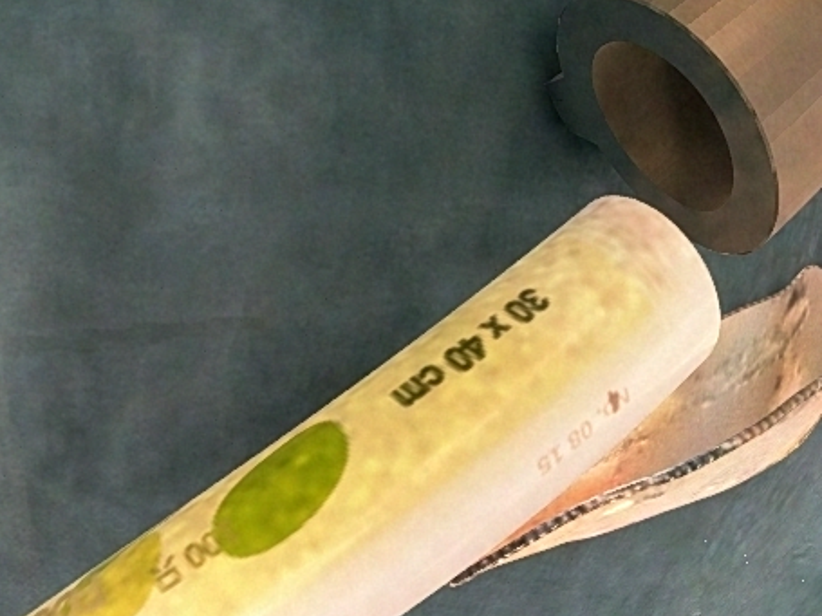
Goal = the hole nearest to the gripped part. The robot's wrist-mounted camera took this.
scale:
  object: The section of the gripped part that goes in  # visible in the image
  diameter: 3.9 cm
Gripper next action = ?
Swing the gripped part's rear end 11 degrees to the far side, pivoting on its leading end. Move the gripped part 22.7 mm toward the top of the picture and 5.6 mm to the far side. Then slide it straight in.
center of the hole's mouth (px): (660, 128)
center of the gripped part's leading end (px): (652, 277)
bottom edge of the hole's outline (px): (721, 207)
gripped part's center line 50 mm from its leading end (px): (483, 417)
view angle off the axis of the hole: 56 degrees
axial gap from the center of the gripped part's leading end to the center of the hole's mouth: 29.5 mm
